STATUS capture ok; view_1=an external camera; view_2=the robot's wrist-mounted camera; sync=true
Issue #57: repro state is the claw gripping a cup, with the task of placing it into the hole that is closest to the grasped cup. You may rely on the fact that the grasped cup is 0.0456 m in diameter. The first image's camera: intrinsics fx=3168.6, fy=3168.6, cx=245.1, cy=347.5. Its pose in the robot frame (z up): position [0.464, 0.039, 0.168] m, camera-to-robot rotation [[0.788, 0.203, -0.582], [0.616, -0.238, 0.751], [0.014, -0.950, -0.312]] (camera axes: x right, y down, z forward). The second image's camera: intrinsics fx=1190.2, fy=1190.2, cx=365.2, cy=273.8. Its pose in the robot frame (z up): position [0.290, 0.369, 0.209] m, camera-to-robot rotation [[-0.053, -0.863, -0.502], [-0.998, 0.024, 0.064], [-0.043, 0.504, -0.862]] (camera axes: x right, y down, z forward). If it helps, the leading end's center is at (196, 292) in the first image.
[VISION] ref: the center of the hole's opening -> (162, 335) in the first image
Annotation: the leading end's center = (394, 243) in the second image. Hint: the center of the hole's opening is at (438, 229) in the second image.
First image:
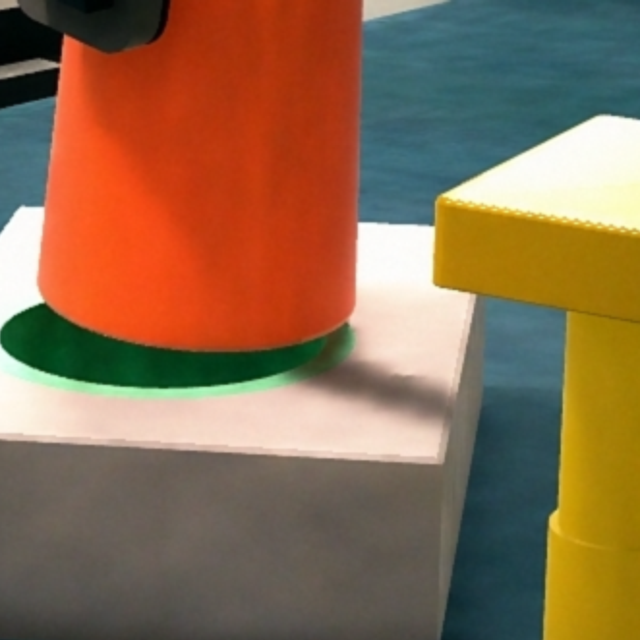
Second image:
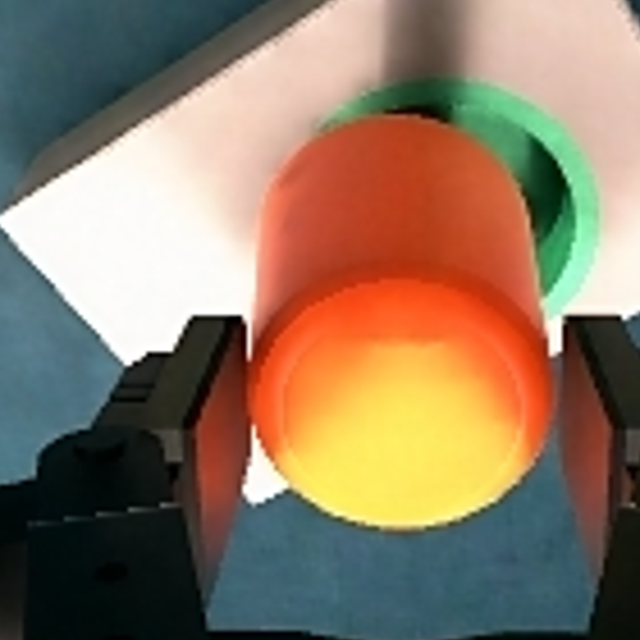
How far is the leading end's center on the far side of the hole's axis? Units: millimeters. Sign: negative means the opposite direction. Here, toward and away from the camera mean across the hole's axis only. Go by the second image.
0.3
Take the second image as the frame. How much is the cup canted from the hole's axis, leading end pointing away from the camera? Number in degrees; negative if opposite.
5
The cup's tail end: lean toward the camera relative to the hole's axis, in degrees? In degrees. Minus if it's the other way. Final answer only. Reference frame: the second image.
5
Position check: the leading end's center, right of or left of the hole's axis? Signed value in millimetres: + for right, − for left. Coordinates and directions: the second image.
-7.5
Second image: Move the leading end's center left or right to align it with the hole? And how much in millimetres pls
7.5 mm right
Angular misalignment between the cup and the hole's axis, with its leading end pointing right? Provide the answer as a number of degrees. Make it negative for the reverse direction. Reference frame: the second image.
-1
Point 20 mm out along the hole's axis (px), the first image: (163, 199)
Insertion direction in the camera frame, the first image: [-0.01, 0.95, 0.31]
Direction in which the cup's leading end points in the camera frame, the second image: [0.03, -0.43, 0.90]
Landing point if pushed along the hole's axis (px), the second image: (394, 230)
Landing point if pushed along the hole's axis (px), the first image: (196, 322)
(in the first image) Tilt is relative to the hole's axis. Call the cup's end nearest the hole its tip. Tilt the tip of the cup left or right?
Right
